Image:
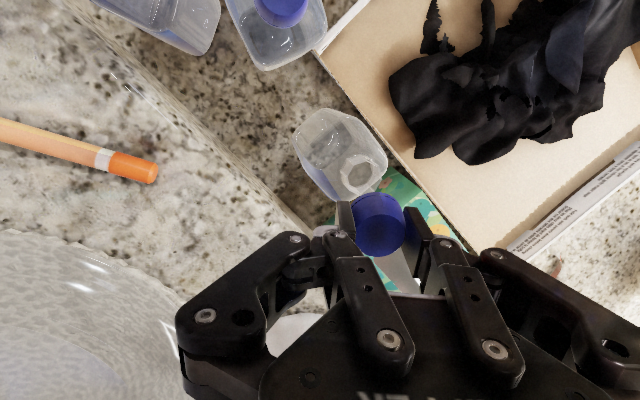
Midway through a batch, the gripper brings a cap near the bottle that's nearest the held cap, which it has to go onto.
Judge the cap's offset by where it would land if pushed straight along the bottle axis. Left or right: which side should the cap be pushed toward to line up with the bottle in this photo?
right
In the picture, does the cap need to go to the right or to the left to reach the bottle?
It needs to go to the right.
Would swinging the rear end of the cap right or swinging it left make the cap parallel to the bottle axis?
right
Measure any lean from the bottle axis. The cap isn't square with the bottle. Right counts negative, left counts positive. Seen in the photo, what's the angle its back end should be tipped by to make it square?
-10°
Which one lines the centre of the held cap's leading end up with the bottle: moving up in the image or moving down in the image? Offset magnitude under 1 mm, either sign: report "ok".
up
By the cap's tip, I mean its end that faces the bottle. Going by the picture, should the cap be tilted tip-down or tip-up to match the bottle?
tip-down
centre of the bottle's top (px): (363, 178)
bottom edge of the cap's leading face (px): (371, 240)
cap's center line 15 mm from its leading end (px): (377, 229)
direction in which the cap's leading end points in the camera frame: [0.02, -0.41, 0.91]
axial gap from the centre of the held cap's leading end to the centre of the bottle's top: 39 mm
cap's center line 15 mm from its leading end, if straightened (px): (383, 227)
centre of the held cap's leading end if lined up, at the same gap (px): (384, 195)
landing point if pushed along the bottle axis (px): (355, 195)
